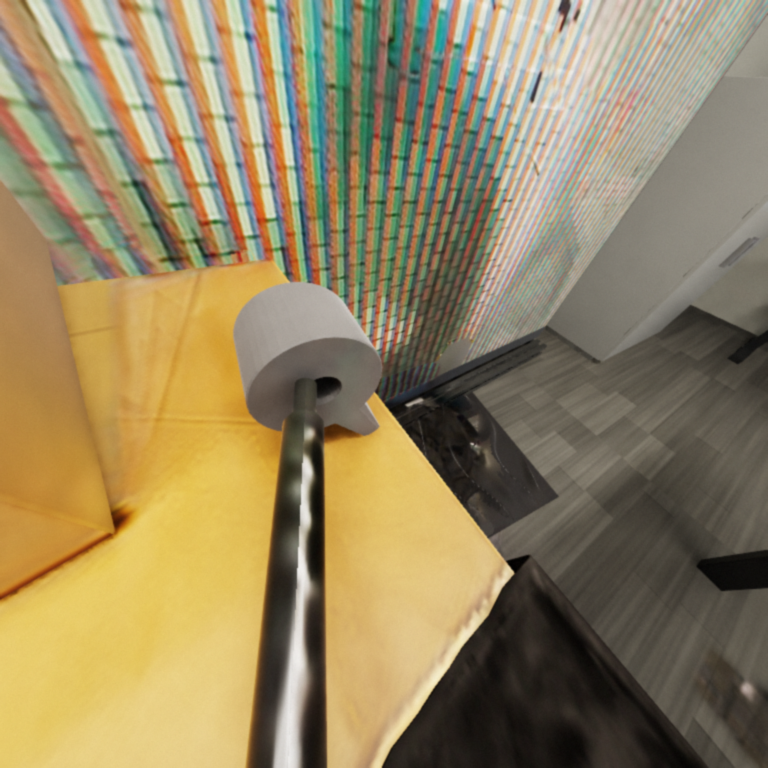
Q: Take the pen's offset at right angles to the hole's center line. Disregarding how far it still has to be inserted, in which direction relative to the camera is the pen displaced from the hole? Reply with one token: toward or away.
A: toward
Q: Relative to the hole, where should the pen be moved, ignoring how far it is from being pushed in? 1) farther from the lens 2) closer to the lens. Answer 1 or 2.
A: 1
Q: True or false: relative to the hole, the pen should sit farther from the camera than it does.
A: True
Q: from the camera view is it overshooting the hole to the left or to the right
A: to the left
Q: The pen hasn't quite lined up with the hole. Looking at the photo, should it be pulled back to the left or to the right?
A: It should be pulled back to the right.
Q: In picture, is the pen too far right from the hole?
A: No
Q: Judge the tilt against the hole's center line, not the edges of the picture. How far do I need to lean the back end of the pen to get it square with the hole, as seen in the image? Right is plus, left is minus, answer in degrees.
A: 17.4°
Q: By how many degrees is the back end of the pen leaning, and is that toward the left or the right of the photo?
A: 17.4°, toward the left.
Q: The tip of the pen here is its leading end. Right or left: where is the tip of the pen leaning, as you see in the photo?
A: right
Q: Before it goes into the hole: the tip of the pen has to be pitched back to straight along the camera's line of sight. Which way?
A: Toward the lens
